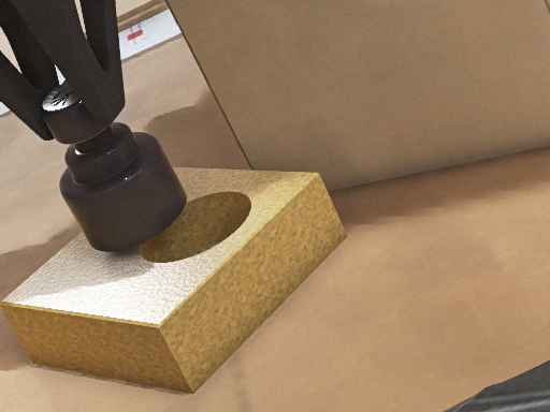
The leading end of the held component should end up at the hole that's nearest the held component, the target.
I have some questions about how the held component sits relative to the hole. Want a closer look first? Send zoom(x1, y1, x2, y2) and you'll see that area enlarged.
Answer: zoom(0, 40, 320, 360)
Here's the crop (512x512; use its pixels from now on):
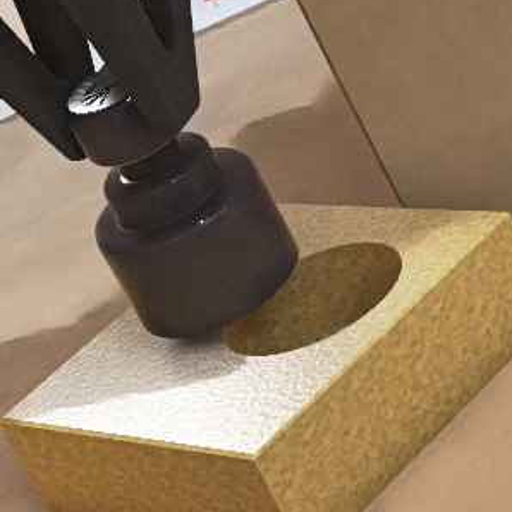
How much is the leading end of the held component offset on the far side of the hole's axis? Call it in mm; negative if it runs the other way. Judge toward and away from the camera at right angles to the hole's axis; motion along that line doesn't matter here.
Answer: 12.9
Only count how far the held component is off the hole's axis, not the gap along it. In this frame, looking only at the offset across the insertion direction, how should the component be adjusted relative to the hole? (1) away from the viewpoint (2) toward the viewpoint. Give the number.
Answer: 2
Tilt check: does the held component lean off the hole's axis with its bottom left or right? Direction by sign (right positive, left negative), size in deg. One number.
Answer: 1.4
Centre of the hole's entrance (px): (311, 297)
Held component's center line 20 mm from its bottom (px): (176, 204)
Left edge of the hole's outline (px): (223, 342)
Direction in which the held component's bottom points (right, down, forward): [0.38, 0.78, 0.49]
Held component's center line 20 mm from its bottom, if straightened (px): (177, 201)
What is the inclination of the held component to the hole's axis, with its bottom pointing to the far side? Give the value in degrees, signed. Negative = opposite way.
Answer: 4.1
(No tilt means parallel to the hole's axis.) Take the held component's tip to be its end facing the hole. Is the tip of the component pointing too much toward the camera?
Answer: No
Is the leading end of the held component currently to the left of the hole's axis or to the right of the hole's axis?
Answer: Left
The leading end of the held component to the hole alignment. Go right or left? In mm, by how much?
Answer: Right, 15.1 mm
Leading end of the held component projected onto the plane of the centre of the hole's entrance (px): (232, 308)
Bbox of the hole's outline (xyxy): [222, 242, 402, 356]
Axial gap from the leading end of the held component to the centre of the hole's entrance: 6.4 mm
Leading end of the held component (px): (219, 282)
